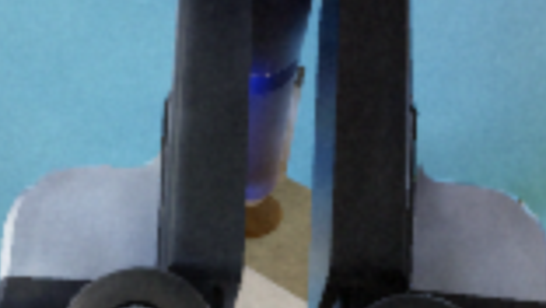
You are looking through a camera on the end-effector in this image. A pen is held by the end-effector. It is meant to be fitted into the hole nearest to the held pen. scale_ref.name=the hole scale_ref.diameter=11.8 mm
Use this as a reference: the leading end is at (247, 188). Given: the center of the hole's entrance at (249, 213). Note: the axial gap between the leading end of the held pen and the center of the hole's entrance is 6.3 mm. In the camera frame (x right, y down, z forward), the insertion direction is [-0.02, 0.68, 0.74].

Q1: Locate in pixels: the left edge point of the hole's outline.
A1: (215, 213)
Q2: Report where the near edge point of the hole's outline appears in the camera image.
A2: (249, 239)
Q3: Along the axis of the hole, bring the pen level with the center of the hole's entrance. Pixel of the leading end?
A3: (247, 213)
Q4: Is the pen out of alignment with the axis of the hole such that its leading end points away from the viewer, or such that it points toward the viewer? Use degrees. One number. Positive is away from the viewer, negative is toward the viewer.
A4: 26
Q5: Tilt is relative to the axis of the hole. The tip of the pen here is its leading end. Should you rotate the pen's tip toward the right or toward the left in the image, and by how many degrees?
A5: Toward the right, 2°
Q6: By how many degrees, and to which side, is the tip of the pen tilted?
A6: 2° to the left
